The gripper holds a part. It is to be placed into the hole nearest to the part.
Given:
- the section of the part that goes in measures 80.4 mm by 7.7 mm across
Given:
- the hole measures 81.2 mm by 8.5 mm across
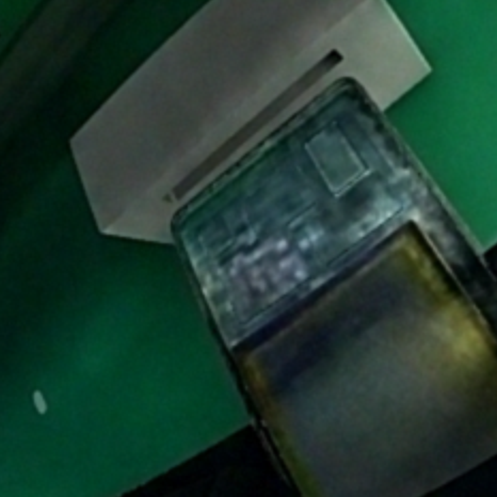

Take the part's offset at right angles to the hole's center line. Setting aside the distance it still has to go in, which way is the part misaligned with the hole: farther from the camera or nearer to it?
Nearer

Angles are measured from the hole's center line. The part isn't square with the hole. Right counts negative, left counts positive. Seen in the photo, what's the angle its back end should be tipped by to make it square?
-3°

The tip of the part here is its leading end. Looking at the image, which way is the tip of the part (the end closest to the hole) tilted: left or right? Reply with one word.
right

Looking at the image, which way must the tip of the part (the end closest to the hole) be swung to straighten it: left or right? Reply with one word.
left

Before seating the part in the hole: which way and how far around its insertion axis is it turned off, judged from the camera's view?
clockwise 2°

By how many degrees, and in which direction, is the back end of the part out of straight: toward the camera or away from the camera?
7°, toward the camera

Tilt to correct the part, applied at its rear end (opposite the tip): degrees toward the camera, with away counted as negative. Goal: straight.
-7°

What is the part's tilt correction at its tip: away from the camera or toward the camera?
The tip needs 7° toward the camera.
